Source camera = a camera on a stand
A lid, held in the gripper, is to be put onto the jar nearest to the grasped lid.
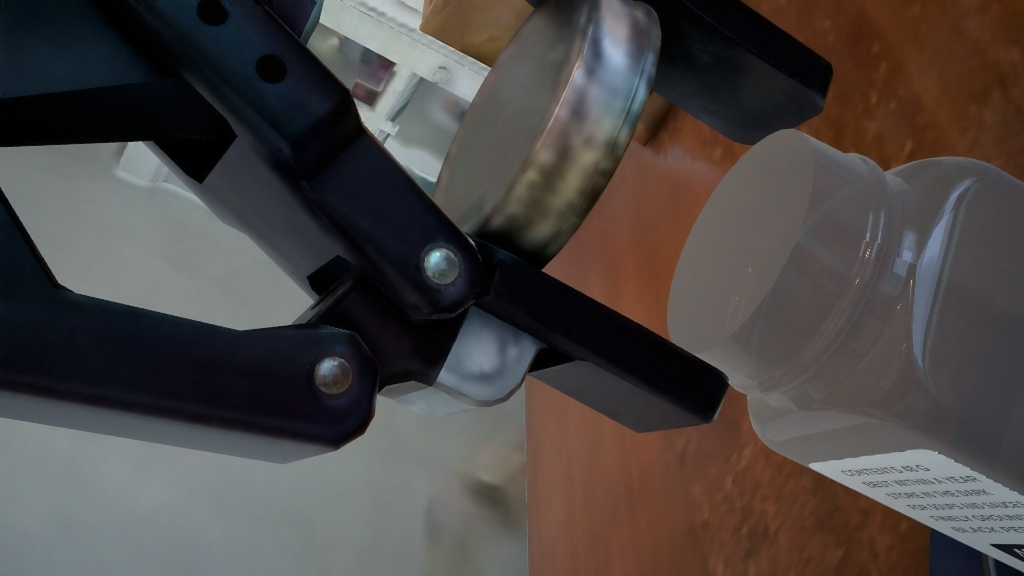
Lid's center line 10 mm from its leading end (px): (507, 115)
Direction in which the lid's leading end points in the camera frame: [0.84, 0.44, 0.31]
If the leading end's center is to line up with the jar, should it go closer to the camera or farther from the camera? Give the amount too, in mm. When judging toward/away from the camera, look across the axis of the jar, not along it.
1 mm closer
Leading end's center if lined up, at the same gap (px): (567, 151)
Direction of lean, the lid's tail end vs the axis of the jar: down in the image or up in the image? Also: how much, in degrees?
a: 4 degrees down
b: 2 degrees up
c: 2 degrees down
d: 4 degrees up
b
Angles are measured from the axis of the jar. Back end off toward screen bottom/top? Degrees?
Toward screen top, 2°
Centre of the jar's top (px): (735, 239)
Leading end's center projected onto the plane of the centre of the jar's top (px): (734, 237)
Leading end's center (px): (567, 149)
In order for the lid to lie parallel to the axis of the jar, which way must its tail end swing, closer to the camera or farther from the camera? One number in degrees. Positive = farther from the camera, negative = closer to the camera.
3
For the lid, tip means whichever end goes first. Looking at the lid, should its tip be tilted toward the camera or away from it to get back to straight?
toward
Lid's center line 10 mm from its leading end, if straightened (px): (506, 116)
